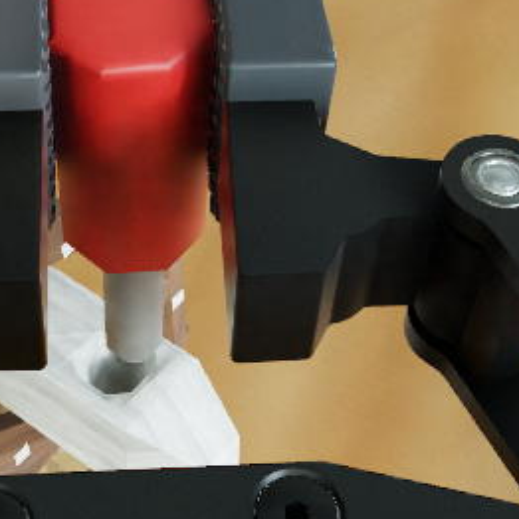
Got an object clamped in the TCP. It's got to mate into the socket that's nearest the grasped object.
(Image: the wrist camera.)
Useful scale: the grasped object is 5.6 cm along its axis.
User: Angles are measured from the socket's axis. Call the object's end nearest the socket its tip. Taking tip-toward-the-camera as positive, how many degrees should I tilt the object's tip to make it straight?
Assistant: 11 degrees

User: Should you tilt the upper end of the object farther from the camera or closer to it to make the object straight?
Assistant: farther

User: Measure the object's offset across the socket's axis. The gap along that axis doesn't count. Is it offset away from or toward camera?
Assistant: Toward

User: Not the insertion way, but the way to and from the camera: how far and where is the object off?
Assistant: 5.1 mm too close to the camera

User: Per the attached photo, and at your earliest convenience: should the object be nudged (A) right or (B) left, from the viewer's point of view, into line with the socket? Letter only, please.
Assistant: B

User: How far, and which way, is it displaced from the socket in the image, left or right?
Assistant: 2.1 mm right
